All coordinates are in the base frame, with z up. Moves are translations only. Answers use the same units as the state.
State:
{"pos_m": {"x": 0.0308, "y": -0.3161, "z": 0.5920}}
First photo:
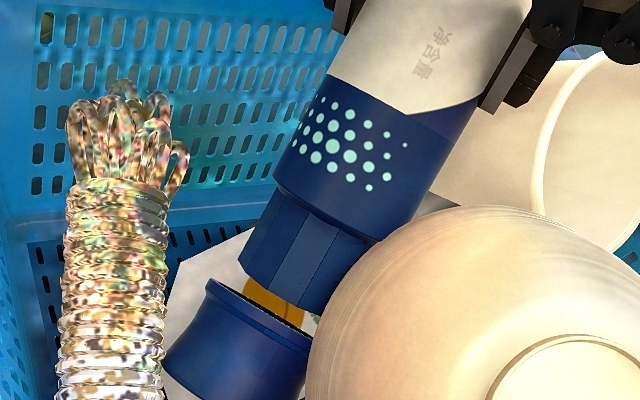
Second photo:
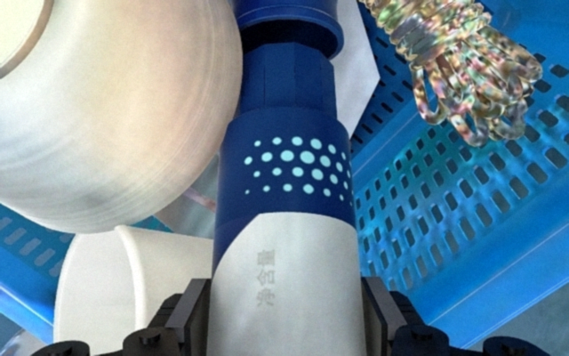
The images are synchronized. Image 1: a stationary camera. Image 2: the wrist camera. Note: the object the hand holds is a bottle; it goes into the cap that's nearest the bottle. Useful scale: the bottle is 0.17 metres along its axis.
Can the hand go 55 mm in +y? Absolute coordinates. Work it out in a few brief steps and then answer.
Now at {"x": 0.0308, "y": -0.3161, "z": 0.5920}
Move by {"x": 0.0000, "y": 0.0550, "z": 0.0000}
x: 0.0308 + 0.0000 = 0.0308
y: -0.3161 + 0.0550 = -0.2611
z: 0.5920 + 0.0000 = 0.5920
Answer: {"x": 0.0308, "y": -0.2611, "z": 0.5920}
